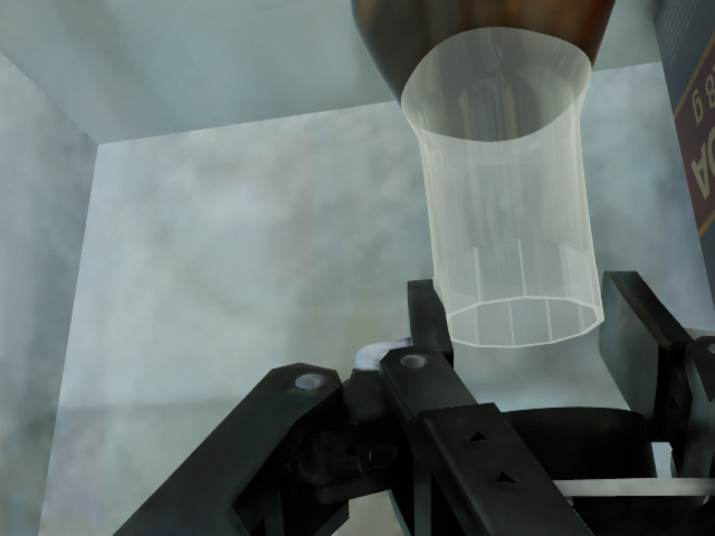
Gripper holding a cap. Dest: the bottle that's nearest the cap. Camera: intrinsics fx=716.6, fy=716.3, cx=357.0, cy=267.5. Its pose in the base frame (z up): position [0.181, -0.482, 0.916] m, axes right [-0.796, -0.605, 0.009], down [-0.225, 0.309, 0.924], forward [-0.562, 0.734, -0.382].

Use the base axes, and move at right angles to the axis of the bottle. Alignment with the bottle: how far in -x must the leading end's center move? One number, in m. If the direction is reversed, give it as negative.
-0.0037
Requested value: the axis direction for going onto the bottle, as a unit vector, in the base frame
[0.00, 0.00, -1.00]
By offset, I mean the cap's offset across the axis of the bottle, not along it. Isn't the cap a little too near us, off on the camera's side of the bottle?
No
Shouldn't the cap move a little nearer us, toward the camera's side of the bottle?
Yes
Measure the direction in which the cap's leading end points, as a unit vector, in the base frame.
[0.01, 0.00, -1.00]
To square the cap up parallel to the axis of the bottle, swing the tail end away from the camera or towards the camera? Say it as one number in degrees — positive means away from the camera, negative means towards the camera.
0
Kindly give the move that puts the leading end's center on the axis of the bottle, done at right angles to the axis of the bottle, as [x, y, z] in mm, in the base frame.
[3.7, 0.3, 0.0]
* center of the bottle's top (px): [518, 324]
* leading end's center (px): [541, 426]
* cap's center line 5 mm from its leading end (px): [544, 451]
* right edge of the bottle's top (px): [604, 317]
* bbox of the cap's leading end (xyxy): [443, 406, 645, 442]
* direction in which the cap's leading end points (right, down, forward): [-0.02, -0.93, 0.38]
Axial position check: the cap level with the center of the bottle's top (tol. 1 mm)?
no
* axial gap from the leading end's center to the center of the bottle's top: 0.0214 m
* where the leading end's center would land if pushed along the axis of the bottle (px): [531, 327]
